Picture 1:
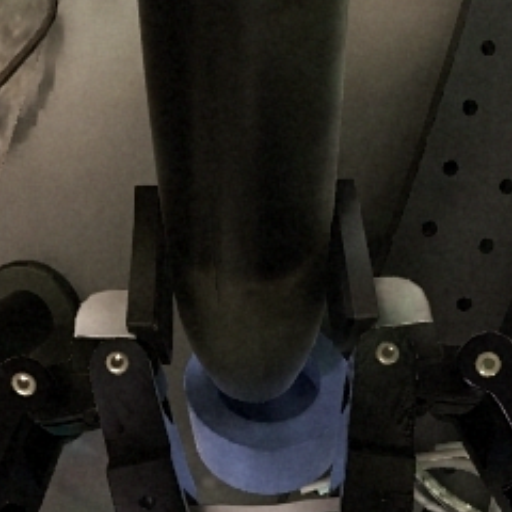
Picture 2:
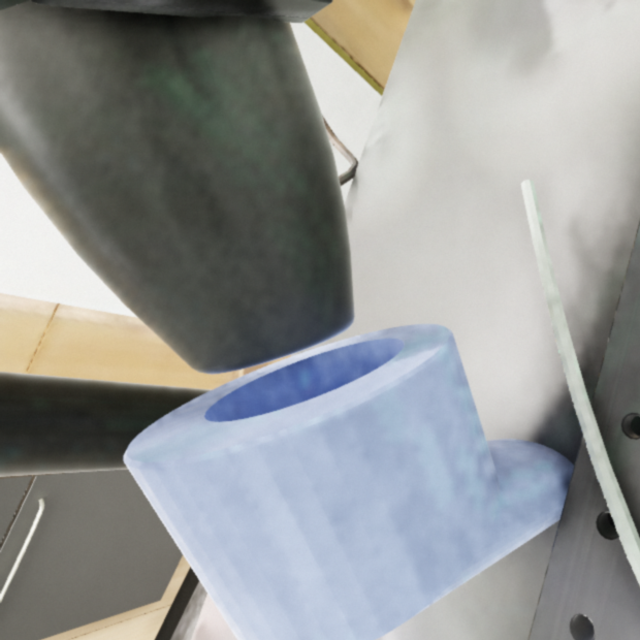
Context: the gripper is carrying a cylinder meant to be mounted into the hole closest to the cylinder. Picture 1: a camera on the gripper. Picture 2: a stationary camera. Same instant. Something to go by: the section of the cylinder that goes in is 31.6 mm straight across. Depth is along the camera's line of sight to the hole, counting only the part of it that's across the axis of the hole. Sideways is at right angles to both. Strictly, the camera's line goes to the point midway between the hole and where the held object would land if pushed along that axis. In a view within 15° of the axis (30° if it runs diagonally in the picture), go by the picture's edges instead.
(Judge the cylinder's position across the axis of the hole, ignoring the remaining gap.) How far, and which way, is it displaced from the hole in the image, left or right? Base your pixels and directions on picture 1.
4.1 mm left
